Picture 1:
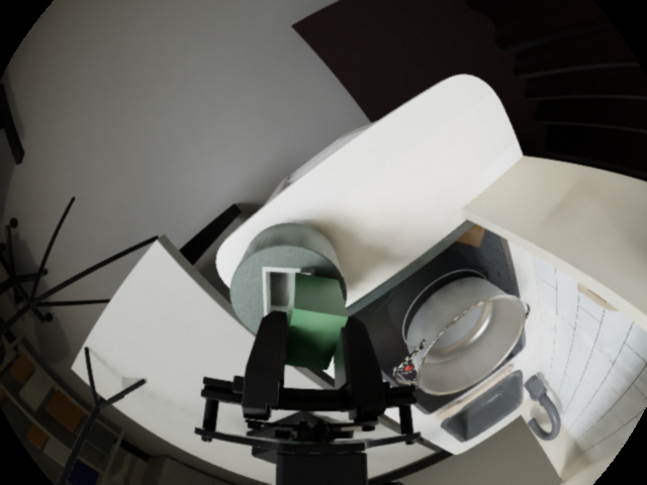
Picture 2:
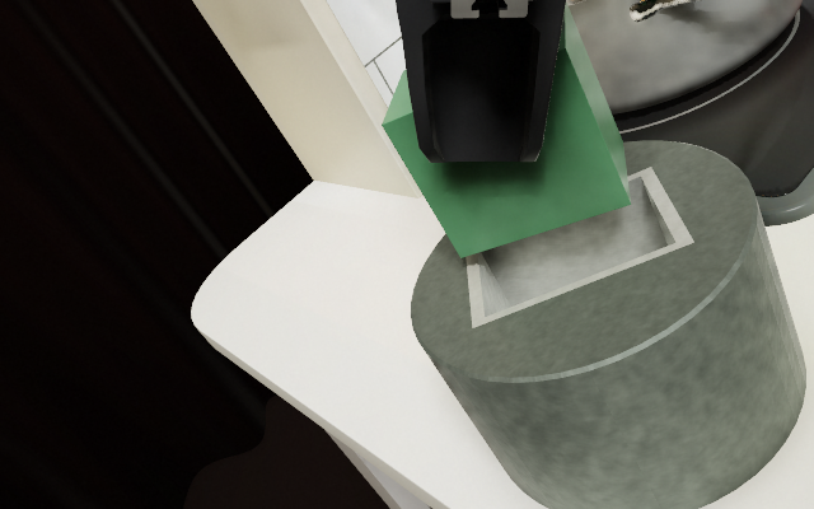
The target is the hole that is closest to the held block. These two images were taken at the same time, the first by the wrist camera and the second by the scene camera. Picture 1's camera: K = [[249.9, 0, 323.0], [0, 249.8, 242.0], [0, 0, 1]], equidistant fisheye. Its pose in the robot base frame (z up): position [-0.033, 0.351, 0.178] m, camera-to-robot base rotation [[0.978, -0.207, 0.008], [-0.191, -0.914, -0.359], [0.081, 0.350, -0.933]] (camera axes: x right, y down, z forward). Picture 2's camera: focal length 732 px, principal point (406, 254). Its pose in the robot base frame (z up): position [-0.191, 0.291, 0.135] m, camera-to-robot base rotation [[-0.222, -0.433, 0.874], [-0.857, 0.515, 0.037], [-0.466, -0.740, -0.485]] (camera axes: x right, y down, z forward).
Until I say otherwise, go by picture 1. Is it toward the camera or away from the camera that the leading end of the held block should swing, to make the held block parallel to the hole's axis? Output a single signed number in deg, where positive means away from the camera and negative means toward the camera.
0
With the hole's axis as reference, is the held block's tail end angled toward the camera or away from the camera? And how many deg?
0 degrees
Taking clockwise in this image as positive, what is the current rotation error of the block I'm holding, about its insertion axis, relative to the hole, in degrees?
+10°
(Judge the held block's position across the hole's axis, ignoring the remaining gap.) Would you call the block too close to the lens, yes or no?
Yes
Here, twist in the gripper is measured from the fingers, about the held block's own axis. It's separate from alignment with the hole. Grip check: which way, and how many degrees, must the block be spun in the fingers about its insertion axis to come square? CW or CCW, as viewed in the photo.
CCW 7°
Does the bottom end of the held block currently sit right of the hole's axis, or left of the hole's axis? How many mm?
Right, 13.8 mm
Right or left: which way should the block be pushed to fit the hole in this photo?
It should be pushed to the left.
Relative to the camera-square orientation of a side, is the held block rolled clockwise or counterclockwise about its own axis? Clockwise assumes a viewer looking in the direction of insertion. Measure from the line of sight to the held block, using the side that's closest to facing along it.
Clockwise
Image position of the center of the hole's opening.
(287, 300)
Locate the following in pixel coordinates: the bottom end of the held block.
(309, 303)
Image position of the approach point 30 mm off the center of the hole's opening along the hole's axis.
(285, 331)
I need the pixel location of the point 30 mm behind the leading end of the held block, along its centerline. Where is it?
(311, 334)
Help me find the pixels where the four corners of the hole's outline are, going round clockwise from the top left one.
(265, 271), (311, 273), (307, 325), (267, 323)
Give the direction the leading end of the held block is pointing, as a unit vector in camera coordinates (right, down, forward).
[-0.08, -0.34, 0.94]
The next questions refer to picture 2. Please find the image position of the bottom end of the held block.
(542, 199)
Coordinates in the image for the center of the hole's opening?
(565, 244)
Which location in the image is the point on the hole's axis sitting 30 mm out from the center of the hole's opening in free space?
(509, 128)
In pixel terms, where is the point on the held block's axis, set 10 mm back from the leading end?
(525, 164)
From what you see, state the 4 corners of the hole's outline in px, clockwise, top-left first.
(476, 245), (640, 176), (676, 242), (484, 317)
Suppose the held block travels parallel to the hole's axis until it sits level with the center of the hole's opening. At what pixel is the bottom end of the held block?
(549, 213)
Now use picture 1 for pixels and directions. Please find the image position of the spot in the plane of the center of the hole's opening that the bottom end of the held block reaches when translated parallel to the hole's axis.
(309, 299)
